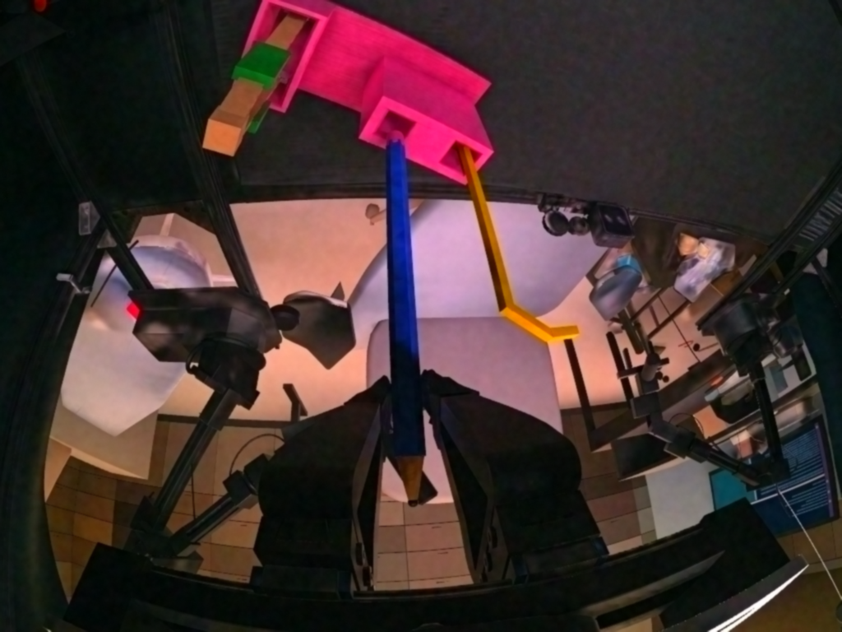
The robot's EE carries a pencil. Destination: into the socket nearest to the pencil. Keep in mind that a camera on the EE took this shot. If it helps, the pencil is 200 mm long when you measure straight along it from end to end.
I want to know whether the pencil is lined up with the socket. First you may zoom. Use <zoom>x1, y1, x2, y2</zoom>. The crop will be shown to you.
<zoom>350, 90, 450, 190</zoom>
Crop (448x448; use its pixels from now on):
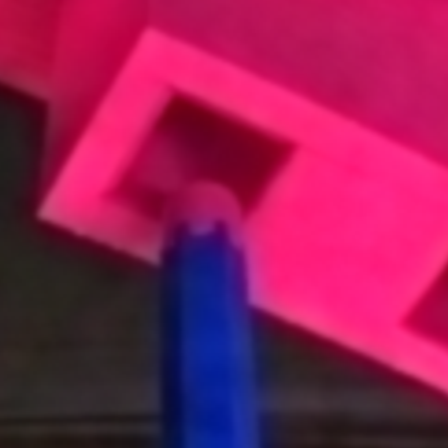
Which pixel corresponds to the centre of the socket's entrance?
(198,170)
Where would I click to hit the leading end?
(201,208)
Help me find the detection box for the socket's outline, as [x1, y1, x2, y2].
[102, 87, 296, 249]
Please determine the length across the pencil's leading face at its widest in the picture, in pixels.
77 px
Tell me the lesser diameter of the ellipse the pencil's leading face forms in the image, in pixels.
61 px
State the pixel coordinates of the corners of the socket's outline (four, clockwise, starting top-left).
(168,87), (296,145), (225,249), (102,197)
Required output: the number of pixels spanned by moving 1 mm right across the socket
7.2
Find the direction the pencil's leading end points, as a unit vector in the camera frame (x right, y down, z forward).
[-0.07, -0.88, 0.48]
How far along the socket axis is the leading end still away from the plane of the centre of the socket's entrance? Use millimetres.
7.8 mm
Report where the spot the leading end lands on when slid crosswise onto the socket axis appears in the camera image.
(199,196)
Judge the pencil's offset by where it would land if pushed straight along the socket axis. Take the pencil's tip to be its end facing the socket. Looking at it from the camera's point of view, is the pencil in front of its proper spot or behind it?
behind
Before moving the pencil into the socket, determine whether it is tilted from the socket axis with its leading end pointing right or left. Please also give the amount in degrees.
0°
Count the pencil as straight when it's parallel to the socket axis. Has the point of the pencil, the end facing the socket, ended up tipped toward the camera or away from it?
Toward the camera
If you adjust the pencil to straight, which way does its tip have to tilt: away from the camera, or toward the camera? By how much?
Away from the camera, 4 degrees
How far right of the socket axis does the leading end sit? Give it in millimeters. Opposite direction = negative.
0.2
